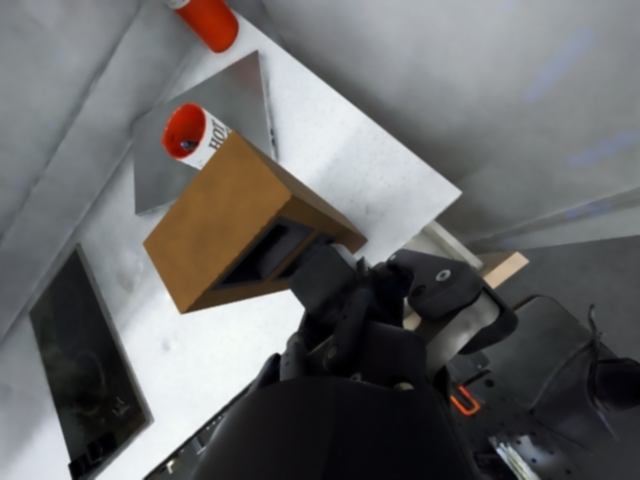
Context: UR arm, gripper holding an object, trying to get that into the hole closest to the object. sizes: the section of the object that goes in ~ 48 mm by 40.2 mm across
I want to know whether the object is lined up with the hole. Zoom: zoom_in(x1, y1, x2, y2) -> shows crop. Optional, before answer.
zoom_in(230, 210, 370, 350)
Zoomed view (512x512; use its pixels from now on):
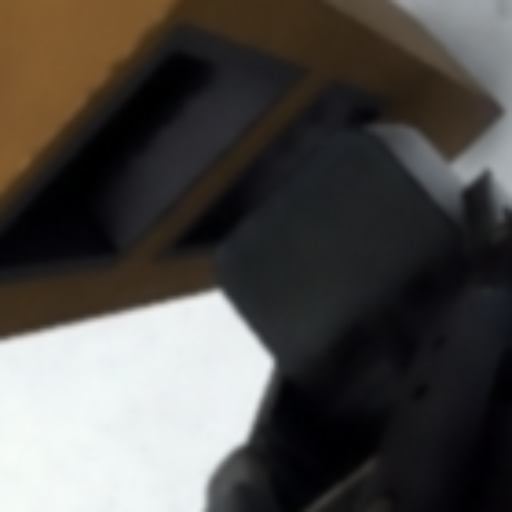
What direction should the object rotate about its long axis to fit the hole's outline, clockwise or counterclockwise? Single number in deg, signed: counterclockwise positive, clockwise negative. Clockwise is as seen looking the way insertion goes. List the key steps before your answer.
Across its leading end, its midline runs from (247, 235) to (368, 120)
Matched to the hole, that would run from (246, 236) to (369, 120)
So it's rolled about 2° counterclockwise
Answer: -2
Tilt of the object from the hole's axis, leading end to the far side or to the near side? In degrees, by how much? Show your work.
If it were straight, the object would be seen about 75° from end-on
It's seen about 79° from end-on
Its tail end leans 79 - 75 = 4° to the far side, so its leading end points to the near side
Answer: near side, 4°
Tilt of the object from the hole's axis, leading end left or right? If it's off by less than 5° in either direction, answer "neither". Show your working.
Leading end at (306, 179)
30 mm back along its center line: (392, 282)
If it were straight, that would be at (391, 281)
The difference has a component of 0.3 px right
At about 4.56 px/mm, that's 0.3 / 4.56 = 0.1 mm
Its tail end leans asin(0.1 / 30) = 0° that way
Answer: neither
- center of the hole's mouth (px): (283, 175)
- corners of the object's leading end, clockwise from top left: (208, 247), (340, 120), (391, 121), (279, 226)
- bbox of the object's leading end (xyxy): [208, 120, 391, 247]
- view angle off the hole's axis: 74°
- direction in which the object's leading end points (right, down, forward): [-0.64, -0.74, 0.23]
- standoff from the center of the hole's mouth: 6.5 mm
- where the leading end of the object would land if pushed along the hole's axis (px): (289, 159)
